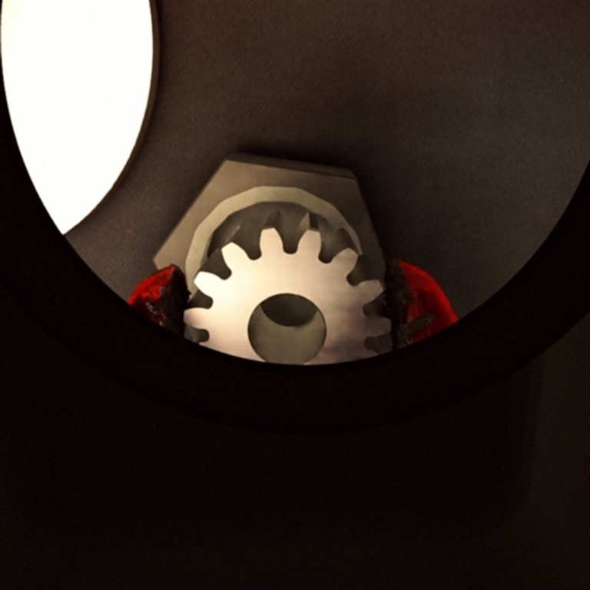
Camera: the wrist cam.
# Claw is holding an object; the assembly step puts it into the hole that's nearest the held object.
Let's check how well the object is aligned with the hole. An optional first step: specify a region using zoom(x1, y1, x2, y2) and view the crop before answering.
zoom(140, 120, 460, 440)
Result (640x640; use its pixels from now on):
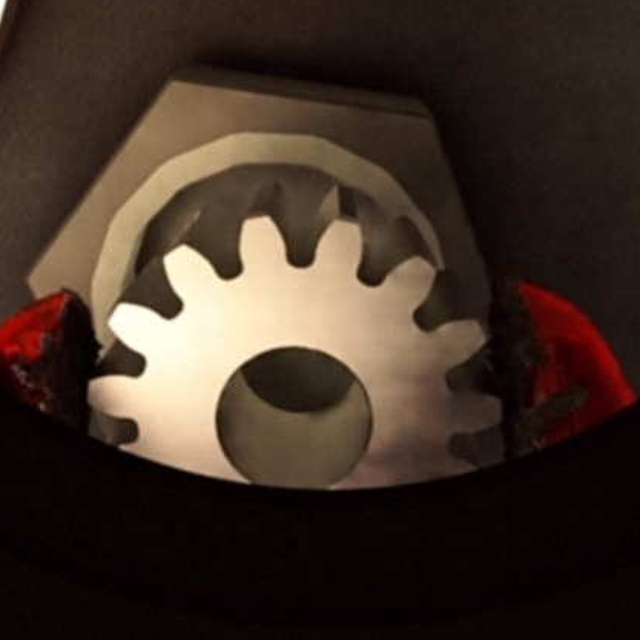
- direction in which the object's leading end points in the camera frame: [0.01, -0.27, 0.96]
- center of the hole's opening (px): (271, 313)
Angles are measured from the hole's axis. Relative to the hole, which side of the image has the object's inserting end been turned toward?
Right
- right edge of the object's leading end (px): (472, 362)
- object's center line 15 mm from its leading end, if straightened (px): (299, 399)
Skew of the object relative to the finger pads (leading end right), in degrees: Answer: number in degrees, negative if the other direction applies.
0
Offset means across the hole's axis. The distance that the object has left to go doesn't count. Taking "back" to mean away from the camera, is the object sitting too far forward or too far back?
too far forward
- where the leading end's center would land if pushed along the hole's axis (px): (299, 301)
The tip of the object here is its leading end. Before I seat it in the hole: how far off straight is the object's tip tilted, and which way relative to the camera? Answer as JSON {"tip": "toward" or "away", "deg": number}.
{"tip": "away", "deg": 4}
